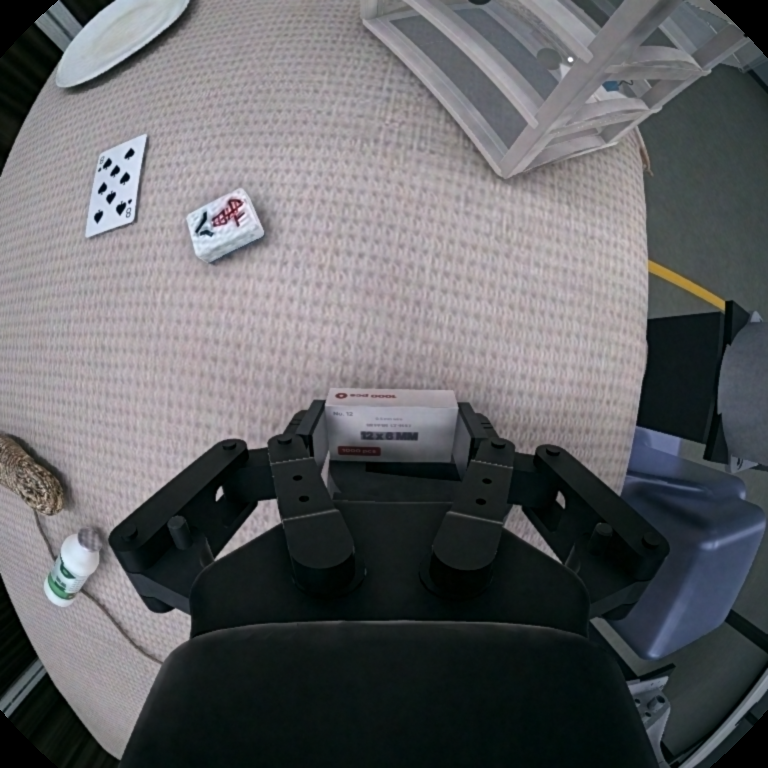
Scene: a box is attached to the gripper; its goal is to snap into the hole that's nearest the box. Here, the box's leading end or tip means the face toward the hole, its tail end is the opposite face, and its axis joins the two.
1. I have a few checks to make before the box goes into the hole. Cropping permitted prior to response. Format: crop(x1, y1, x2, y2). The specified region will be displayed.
crop(170, 290, 520, 640)
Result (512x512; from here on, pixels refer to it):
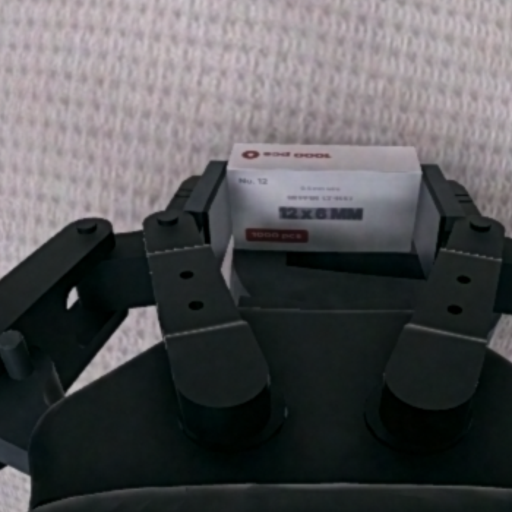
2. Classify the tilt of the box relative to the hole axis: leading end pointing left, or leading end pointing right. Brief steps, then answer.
Leading end at (322, 237)
20 mm back along its center line: (323, 185)
If it were straight, that would be at (332, 180)
The difference has a component of 7.2 px left
At about 3.29 px/mm, that's 7.2 / 3.29 = 2.2 mm
Its tail end leans asin(2.2 / 20) = 6° that way, so its leading end points right
=> right
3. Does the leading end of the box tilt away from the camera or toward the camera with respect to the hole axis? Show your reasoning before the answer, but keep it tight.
If it were straight, the box would be seen about 61° from end-on
It's seen about 50° from end-on
Its tail end leans 61 - 50 = 11° toward the camera, so its leading end points away from the camera
=> away
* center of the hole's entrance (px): (372, 262)
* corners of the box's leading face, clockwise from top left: (240, 220), (404, 223), (410, 252), (233, 249)
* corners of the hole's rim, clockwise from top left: (287, 239), (447, 257), (459, 282), (285, 265)
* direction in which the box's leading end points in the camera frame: [-0.01, 0.88, 0.47]
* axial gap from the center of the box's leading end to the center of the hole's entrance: 5.7 mm
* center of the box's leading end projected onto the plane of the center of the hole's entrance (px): (319, 251)
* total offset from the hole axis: 17.7 mm
